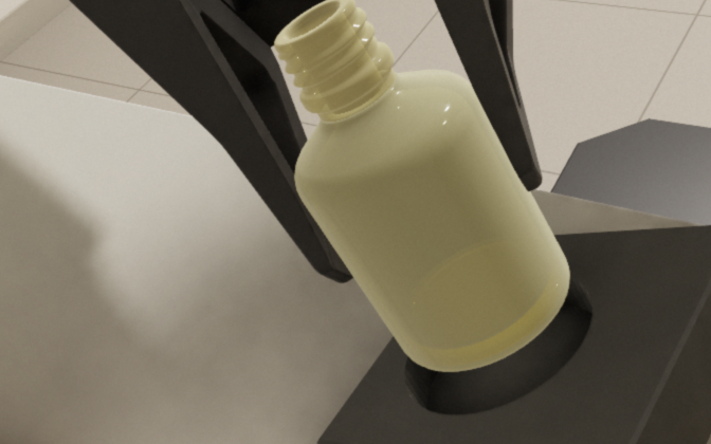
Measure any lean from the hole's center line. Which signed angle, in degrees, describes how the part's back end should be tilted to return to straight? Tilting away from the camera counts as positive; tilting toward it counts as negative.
+2°

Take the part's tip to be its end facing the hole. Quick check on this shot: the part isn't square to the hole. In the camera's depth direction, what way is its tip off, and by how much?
Away from the camera, 2°

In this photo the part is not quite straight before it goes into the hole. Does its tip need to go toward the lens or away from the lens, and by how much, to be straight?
Toward the lens, 2°

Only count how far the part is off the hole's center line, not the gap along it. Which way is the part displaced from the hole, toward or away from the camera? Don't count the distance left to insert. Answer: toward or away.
away

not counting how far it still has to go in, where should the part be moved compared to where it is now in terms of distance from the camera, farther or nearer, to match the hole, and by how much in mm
nearer, 2.6 mm

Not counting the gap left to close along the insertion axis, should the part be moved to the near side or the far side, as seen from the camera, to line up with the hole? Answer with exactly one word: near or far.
near

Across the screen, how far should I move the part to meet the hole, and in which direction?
1.8 mm to the left

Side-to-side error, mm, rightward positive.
1.8 mm
